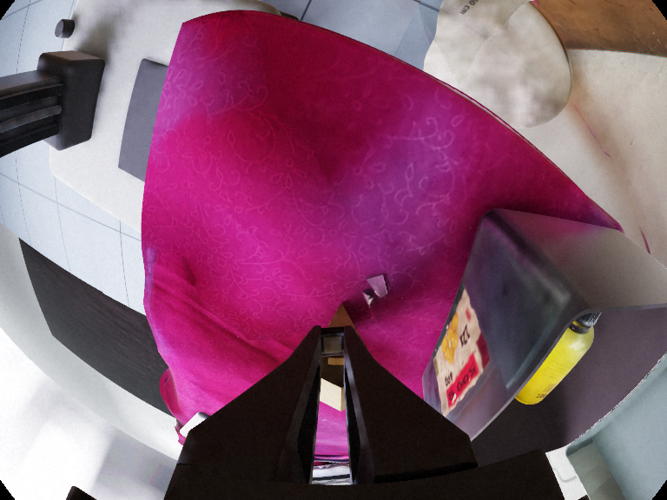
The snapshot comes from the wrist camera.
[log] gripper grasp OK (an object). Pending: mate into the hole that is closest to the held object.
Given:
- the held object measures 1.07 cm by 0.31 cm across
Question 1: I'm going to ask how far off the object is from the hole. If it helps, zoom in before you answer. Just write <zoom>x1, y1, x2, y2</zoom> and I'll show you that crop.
<zoom>290, 300, 390, 400</zoom>
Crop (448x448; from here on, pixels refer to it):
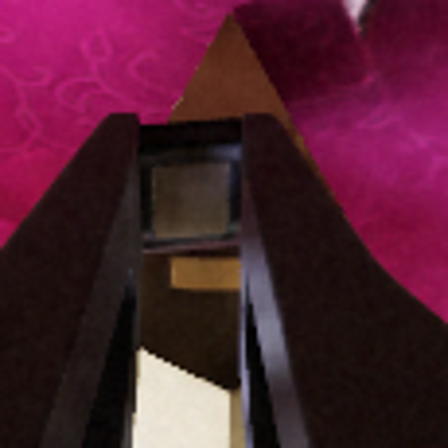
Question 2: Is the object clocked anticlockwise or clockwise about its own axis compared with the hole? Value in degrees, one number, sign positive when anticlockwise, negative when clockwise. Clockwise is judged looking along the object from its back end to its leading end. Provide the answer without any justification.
7
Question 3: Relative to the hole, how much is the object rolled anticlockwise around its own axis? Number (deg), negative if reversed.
7
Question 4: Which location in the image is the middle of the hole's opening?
(229, 274)
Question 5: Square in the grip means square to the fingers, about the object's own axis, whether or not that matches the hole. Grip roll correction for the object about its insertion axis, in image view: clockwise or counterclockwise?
clockwise
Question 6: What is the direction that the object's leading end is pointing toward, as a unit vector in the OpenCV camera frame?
[0.01, 0.86, 0.50]
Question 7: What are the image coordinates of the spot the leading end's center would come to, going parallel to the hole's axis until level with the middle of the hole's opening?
(190, 258)
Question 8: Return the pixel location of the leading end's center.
(190, 240)
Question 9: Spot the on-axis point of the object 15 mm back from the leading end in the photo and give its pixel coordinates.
(188, 138)
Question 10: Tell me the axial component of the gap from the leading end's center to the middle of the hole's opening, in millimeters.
3.0 mm
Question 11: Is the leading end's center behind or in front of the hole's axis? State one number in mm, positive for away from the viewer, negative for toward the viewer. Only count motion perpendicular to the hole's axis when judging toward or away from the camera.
2.0
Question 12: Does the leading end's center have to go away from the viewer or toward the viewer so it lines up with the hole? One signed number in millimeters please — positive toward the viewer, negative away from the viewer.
2.0
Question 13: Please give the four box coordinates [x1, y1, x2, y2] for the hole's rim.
[172, 258, 287, 289]
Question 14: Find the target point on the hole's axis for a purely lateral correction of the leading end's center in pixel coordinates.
(230, 256)
